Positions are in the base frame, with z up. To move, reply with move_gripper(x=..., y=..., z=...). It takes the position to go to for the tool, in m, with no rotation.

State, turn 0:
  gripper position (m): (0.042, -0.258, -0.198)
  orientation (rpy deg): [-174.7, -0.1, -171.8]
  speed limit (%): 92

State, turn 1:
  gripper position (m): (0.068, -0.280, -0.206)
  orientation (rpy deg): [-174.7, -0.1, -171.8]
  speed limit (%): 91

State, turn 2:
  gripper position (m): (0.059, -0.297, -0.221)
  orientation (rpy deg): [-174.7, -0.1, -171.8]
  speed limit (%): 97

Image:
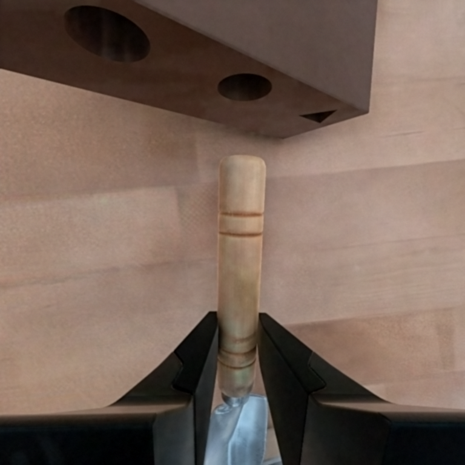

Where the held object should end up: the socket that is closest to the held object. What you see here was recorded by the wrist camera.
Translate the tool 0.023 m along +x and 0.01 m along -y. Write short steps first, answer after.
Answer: Now at (0.059, -0.297, -0.221)
Move by (0.023, -0.010, 0.000)
x: 0.059 + 0.023 = 0.082
y: -0.297 - 0.010 = -0.307
z: -0.221 + 0.000 = -0.221
Final answer: move_gripper(x=0.082, y=-0.307, z=-0.221)
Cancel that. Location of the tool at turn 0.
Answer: (0.042, -0.258, -0.198)
